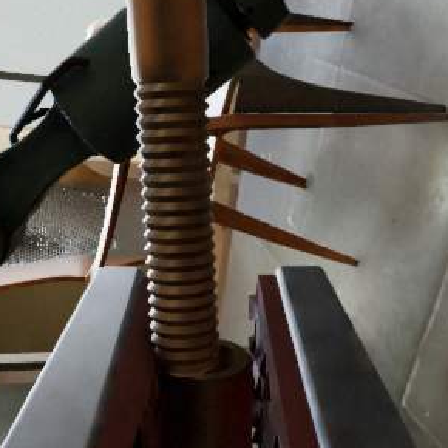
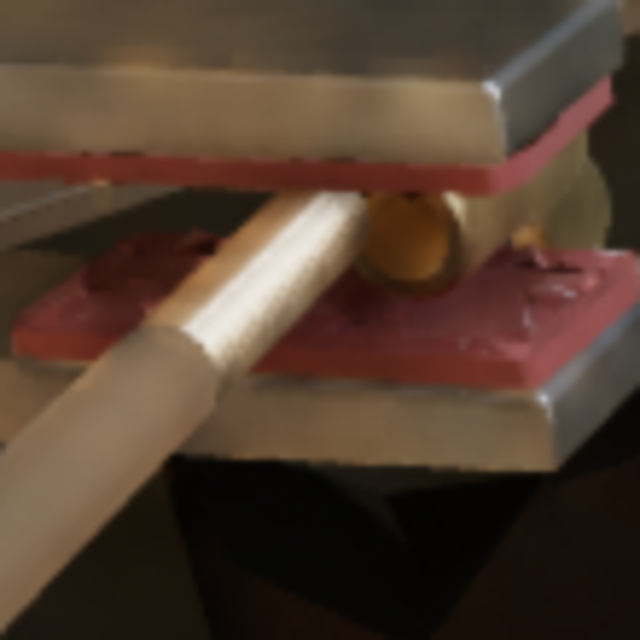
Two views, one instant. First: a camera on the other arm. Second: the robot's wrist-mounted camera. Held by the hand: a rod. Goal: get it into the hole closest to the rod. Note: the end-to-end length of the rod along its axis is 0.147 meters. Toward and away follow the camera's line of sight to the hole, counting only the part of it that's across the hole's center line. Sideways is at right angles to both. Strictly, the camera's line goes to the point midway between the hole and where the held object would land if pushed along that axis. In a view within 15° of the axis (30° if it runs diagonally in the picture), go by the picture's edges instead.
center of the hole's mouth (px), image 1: [204, 357]
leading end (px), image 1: [187, 368]
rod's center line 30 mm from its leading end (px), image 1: [167, 27]
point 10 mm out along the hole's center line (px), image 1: [203, 263]
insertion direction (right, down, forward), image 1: [0.01, 0.93, 0.36]
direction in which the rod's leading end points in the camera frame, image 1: [0.05, 0.97, 0.22]
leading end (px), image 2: [327, 215]
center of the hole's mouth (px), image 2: [400, 233]
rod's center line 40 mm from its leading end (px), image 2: [62, 477]
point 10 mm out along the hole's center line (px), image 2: [325, 297]
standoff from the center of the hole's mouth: 1.2 mm
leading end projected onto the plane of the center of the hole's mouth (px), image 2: [336, 208]
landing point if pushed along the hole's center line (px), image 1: [187, 380]
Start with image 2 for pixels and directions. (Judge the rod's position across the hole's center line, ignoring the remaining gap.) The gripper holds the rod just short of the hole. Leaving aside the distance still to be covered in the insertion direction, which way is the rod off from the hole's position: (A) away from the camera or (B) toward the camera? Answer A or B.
A
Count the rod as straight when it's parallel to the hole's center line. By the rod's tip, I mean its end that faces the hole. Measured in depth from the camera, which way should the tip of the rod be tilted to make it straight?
Toward the camera
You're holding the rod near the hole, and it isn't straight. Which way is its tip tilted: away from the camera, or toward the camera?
away
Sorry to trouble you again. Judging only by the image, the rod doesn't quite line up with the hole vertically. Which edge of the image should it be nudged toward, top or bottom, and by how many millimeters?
Bottom, 3.8 mm
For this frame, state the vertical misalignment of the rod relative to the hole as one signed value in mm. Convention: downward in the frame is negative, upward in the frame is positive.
+3.8 mm
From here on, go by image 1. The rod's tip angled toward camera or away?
toward
